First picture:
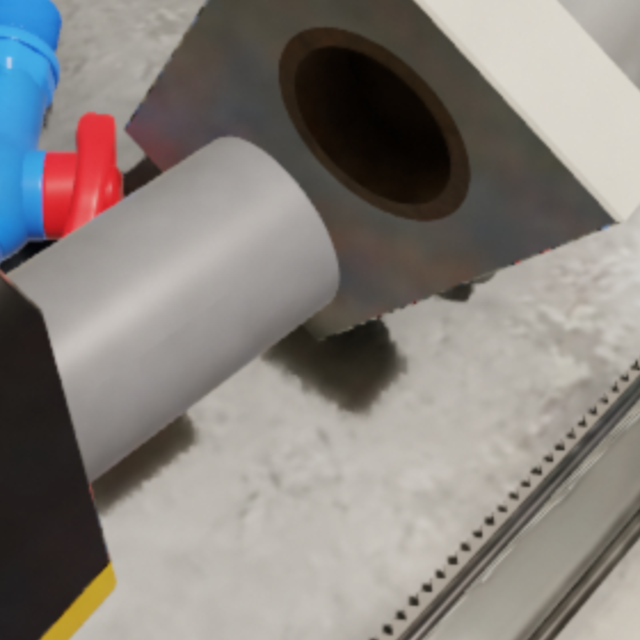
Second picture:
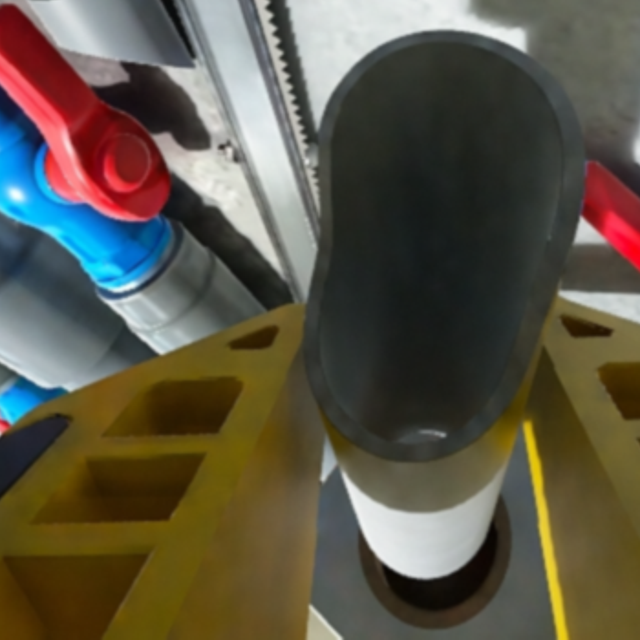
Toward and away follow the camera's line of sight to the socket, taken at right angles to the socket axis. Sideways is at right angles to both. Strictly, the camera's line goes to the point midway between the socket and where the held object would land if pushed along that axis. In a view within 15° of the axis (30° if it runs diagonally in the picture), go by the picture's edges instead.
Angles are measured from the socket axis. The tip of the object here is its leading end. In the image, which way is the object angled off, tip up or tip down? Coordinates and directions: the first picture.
Tip down

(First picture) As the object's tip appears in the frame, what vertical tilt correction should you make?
Tip tilted up

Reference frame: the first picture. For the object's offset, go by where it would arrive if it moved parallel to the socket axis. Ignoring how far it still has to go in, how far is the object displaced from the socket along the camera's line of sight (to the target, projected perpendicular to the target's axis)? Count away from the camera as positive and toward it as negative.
+1 mm

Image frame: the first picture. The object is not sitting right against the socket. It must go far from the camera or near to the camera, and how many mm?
Near to the camera, by 1 mm.
